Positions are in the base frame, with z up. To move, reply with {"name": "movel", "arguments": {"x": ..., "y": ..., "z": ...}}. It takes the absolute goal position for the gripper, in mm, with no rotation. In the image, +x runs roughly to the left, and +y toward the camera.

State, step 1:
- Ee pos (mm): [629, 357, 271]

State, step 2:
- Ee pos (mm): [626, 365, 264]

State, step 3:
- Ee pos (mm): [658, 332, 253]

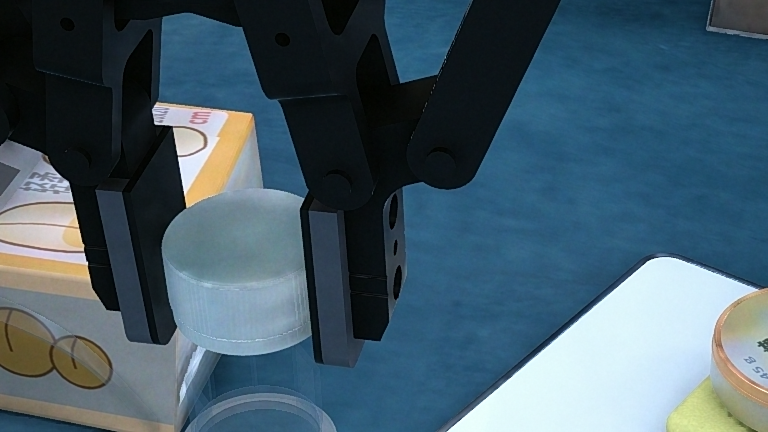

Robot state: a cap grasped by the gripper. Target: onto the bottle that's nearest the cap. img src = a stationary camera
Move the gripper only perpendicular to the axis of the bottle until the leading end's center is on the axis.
{"name": "movel", "arguments": {"x": 659, "y": 336, "z": 253}}

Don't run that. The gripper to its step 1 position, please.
{"name": "movel", "arguments": {"x": 629, "y": 357, "z": 271}}

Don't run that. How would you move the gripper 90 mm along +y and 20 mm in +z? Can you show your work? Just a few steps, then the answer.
Now at [658, 332, 253]
Move by [0, 90, 20]
x: 658 + 0 = 658
y: 332 + 90 = 422
z: 253 + 20 = 273
So: {"name": "movel", "arguments": {"x": 658, "y": 422, "z": 273}}
